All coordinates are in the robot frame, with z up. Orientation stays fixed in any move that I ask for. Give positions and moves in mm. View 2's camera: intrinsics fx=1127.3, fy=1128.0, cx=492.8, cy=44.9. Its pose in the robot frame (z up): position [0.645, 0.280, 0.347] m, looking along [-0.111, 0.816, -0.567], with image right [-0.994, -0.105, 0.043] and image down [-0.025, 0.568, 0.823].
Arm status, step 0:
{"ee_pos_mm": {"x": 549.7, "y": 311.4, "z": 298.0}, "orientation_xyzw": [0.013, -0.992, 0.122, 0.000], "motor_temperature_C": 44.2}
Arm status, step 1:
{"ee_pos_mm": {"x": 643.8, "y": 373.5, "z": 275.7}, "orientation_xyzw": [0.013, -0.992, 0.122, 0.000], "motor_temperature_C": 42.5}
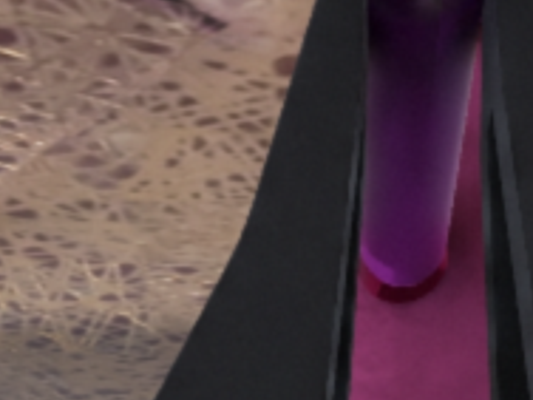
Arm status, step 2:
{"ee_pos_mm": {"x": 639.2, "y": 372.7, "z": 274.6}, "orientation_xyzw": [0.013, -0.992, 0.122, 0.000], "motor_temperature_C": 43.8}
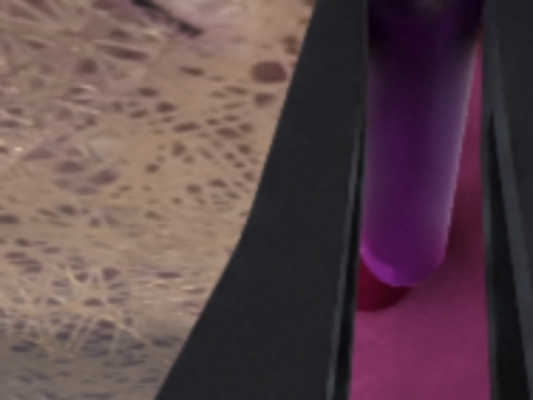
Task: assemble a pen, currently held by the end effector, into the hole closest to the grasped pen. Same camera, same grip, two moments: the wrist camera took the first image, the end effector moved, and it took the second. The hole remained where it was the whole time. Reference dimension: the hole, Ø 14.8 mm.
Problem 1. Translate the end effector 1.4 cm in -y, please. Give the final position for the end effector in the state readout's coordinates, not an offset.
{"x": 639.2, "y": 358.7, "z": 274.6}
